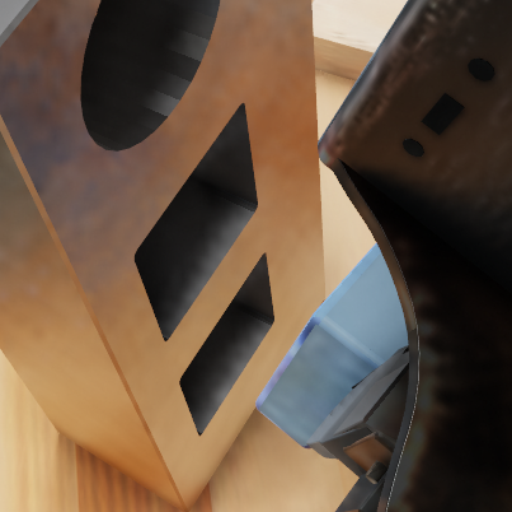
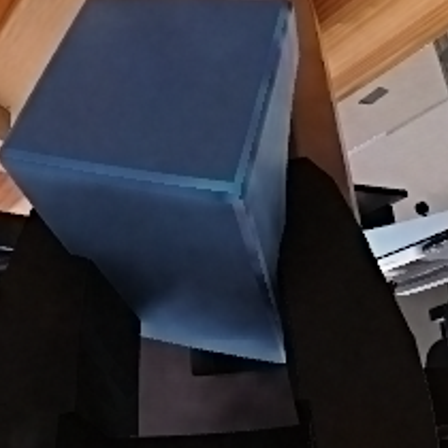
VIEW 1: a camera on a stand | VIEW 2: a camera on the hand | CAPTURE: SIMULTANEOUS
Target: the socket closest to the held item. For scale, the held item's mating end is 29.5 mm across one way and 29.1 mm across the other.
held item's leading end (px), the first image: [330, 305]
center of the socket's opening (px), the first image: [202, 228]
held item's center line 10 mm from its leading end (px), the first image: [385, 346]
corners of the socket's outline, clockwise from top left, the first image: [244, 99], [259, 206], [165, 344], [132, 255]
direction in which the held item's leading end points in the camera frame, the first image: [-0.74, -0.60, 0.31]
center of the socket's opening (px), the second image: [251, 302]
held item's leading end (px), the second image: [230, 282]
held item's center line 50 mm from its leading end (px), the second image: [167, 132]
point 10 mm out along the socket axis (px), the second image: [240, 297]
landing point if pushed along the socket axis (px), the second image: [258, 297]
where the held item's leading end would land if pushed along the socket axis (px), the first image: [197, 240]
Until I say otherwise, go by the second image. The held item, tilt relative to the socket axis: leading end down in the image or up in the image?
down
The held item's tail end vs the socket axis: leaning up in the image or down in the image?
up
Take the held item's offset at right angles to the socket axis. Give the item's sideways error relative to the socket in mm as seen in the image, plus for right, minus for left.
+1.7 mm
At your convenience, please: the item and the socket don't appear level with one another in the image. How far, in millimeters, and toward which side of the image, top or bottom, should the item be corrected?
Toward the bottom, 1.3 mm
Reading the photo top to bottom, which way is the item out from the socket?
Toward the top
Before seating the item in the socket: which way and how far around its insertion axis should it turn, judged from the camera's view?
counterclockwise 17°
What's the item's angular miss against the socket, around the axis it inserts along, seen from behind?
17 degrees clockwise
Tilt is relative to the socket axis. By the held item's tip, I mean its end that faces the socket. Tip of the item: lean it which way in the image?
Right
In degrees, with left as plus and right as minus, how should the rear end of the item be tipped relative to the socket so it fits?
+6°
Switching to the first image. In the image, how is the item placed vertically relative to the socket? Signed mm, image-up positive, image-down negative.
-2.1 mm
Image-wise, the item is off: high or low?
Low
